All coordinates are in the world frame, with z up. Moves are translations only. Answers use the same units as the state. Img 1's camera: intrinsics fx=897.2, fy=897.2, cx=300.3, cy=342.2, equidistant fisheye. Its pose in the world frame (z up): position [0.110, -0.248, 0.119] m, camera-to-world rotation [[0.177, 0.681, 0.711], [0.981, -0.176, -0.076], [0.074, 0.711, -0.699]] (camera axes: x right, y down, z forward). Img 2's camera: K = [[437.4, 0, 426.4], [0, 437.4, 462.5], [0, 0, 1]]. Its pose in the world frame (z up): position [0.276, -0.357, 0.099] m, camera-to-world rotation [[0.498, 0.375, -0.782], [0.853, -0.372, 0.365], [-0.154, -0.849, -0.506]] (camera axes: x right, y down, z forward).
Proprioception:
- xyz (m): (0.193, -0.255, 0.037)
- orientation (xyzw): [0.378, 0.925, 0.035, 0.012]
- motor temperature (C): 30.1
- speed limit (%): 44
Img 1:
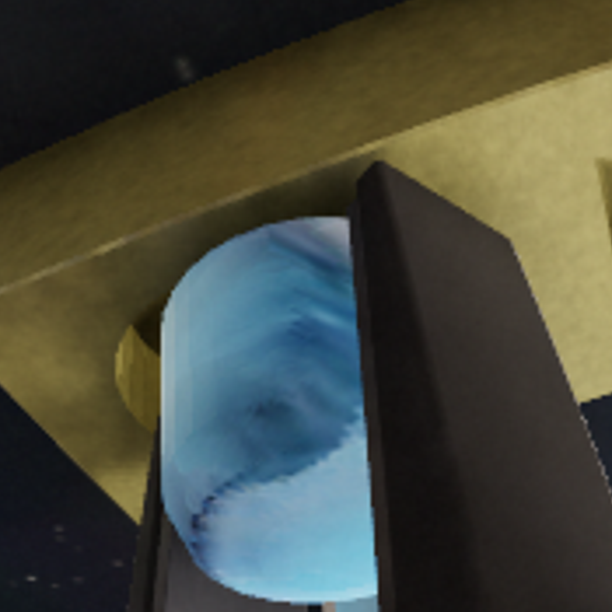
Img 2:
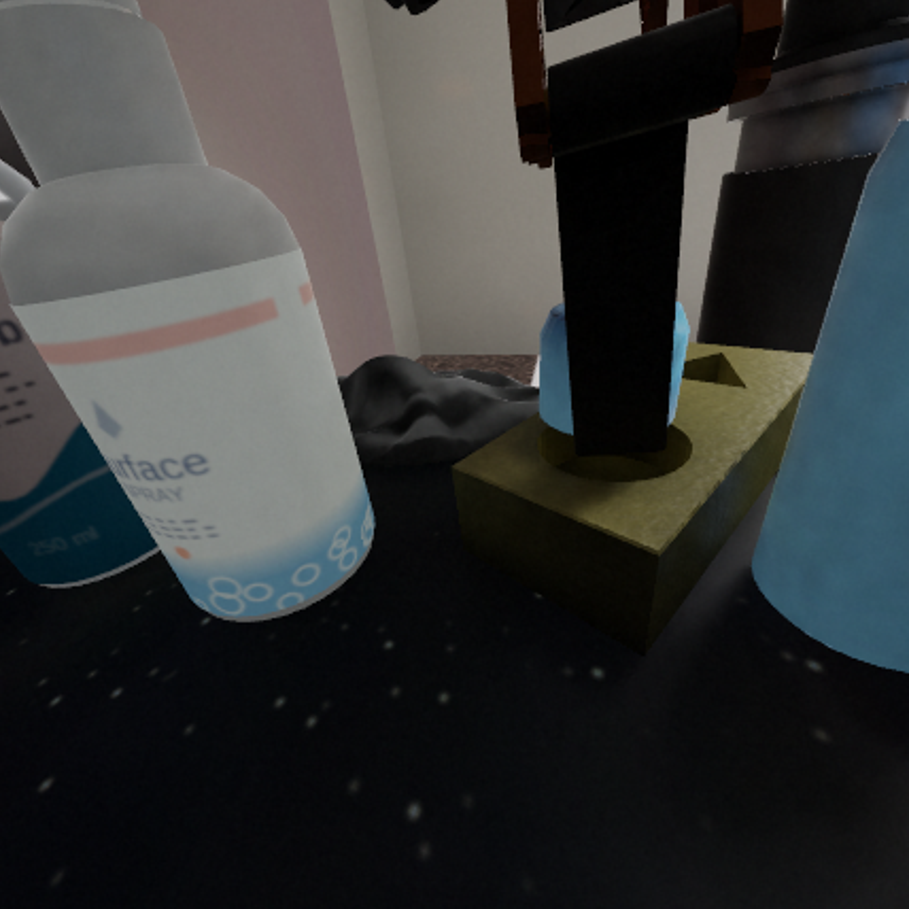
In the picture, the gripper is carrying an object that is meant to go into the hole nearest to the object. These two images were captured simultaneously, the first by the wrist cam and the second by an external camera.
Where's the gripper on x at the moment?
0.193
